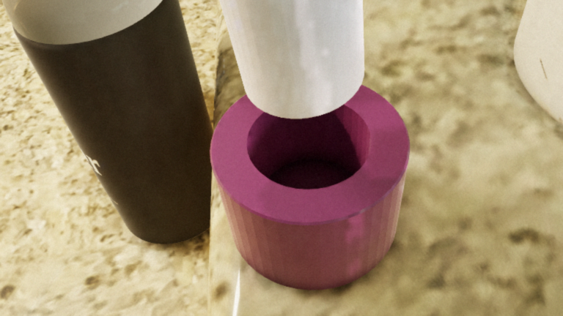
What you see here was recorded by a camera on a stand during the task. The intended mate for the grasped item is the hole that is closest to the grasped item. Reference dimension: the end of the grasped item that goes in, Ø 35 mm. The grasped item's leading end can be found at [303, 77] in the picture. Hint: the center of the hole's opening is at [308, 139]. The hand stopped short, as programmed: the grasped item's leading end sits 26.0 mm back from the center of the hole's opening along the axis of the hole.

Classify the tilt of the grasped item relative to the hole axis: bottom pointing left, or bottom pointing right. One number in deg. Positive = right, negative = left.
5
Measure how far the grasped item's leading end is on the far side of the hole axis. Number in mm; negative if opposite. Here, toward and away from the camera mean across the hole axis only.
0.6
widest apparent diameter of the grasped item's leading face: 120 px
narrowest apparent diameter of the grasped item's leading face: 80 px
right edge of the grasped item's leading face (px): [364, 70]
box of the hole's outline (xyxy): [247, 96, 371, 189]
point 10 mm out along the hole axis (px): [307, 118]
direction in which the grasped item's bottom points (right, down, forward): [0.16, 0.62, 0.77]
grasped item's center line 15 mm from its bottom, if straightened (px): [301, 34]
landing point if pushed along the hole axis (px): [307, 138]
